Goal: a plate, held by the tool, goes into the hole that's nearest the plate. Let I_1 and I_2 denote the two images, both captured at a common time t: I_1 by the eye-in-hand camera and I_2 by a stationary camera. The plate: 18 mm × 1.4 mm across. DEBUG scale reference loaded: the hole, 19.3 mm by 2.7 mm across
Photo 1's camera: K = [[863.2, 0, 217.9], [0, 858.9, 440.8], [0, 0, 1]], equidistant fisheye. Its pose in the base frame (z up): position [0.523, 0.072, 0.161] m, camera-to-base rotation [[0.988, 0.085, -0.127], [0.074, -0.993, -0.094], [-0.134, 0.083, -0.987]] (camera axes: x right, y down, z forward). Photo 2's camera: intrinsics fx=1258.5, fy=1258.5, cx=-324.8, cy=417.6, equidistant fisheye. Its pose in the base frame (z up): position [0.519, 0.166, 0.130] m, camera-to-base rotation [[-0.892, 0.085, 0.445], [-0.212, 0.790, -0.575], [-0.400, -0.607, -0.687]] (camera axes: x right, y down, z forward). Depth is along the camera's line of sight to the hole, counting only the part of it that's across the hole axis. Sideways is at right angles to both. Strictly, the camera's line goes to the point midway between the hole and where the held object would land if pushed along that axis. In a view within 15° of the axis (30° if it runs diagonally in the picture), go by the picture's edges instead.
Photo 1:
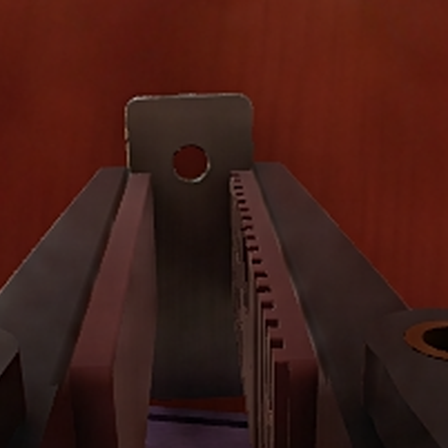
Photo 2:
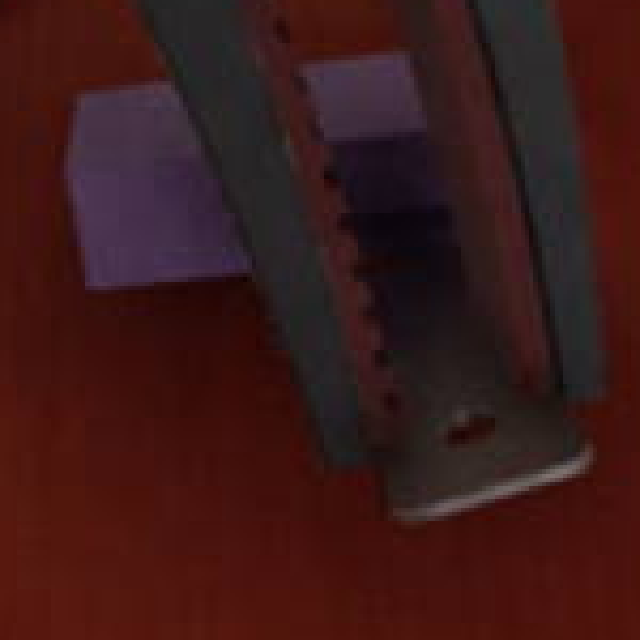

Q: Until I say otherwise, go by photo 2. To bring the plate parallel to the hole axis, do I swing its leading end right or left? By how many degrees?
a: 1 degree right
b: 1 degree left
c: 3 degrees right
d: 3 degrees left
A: c
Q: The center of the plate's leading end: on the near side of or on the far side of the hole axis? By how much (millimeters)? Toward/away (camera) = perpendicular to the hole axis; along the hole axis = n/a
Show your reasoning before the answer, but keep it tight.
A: Photo 2: leading end at [393, 269], hole at [376, 223]
Photo 1: leading end at [199, 397], hole at [202, 421]
Let g be the gap along the axis, d the offset away from photo 2's camera, and s the offset to the right in photo 2
s ≈ 0.1 mm
In photo 2 it looks 5.4 mm out along the axis: 0.43 g + 0.9 d = 5.4
In photo 1 it looks 3.8 mm out along the axis: 0.92 g + 0.4 d - 0.04 s = 3.8
Solving: g = 1.9 mm, d = 5.1 mm
=> far side, 5.1 mm
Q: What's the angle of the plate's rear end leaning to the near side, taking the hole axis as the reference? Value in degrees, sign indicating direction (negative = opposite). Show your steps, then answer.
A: Leading end at [393, 269]
30 mm back along its center line: [451, 390]
If it were straight, that would be at [439, 416]
The difference has a component of 20.1 px to the near side
At about 9.19 px/mm, that's 20.1 / 9.19 = 2.2 mm
Its rear end leans asin(2.2 / 30) = 4° that way, so its leading end points to the far side
=> 4
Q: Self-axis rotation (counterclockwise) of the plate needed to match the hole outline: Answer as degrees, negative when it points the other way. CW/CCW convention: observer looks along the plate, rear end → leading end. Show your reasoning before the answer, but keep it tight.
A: Across its leading end, its midline runs from [322, 293] to [463, 246]
Matched to the hole, that would run from [319, 278] to [465, 261]
So it's rolled about 12° counterclockwise
=> -12
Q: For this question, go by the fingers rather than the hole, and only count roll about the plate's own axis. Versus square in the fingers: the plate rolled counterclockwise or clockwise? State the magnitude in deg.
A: counterclockwise, 2 degrees
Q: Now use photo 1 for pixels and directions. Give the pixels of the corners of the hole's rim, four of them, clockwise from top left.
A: [144, 413], [265, 422], [263, 429], [140, 419]
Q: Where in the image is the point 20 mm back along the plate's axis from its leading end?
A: [194, 279]
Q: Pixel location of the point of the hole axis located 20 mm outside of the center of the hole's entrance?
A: [204, 297]
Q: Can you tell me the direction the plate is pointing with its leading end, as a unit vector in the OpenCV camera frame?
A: [0.03, 0.87, 0.49]
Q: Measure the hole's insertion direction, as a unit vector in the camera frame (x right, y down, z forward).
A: [-0.02, 0.91, 0.42]
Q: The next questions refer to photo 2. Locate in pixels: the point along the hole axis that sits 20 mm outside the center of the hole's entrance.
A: [405, 308]
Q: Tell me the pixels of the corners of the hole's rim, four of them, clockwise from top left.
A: [293, 221], [457, 204], [458, 226], [295, 243]
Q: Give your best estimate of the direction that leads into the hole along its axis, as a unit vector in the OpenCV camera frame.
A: [0.33, -0.54, 0.77]
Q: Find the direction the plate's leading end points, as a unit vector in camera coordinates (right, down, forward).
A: [0.33, -0.46, 0.82]
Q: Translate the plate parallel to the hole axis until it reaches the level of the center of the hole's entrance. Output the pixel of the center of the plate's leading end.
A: [390, 262]
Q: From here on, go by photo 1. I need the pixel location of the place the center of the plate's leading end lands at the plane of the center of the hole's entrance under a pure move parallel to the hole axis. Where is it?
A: [199, 408]
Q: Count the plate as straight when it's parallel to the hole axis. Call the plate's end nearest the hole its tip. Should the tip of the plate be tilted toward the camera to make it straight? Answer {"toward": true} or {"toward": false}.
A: {"toward": true}
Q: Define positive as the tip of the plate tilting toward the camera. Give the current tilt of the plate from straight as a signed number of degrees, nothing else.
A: -4
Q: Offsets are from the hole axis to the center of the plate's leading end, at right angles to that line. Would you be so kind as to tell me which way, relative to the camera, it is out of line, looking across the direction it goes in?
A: Away from the camera
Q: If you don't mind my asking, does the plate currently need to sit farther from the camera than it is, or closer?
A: closer
